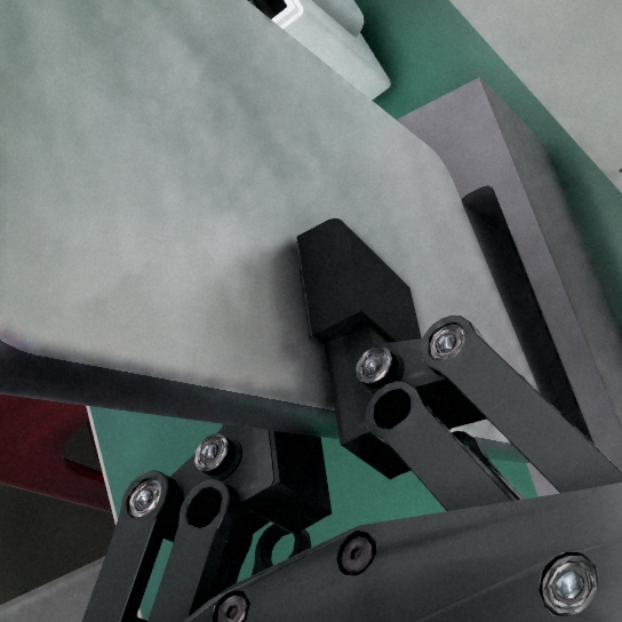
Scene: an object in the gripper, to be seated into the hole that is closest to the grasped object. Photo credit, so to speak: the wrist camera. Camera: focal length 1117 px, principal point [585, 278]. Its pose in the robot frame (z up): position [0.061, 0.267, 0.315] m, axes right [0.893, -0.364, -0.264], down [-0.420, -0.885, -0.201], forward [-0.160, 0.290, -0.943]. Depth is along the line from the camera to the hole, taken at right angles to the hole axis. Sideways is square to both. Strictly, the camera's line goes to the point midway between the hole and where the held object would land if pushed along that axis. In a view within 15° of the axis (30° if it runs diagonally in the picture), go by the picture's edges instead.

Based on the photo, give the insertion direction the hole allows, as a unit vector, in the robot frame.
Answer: [0.00, 0.00, -1.00]
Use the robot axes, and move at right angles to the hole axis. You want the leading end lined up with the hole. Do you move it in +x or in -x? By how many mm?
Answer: 2.3 mm +x
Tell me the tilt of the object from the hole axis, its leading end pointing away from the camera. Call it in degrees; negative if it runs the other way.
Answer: +0.6
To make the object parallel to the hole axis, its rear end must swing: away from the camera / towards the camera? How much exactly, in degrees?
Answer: 0.6 degrees away
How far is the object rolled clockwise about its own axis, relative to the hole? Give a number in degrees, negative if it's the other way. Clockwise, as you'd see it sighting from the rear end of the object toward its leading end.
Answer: -1.2
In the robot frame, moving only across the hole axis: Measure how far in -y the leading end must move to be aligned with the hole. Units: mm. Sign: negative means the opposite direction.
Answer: +2.6
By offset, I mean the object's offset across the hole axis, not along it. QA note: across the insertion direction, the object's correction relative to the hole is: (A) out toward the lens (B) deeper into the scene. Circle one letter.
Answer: A
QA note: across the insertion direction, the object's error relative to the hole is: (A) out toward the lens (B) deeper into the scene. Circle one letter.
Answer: B
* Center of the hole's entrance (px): [527, 326]
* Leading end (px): [485, 305]
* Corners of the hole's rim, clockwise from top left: [458, 198], [490, 182], [603, 466], [567, 482]
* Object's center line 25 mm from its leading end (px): [445, 284]
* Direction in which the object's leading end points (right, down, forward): [0.25, 0.20, 0.95]
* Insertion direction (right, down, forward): [0.26, 0.20, 0.94]
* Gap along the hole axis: 21.4 mm
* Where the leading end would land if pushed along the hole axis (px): [515, 321]
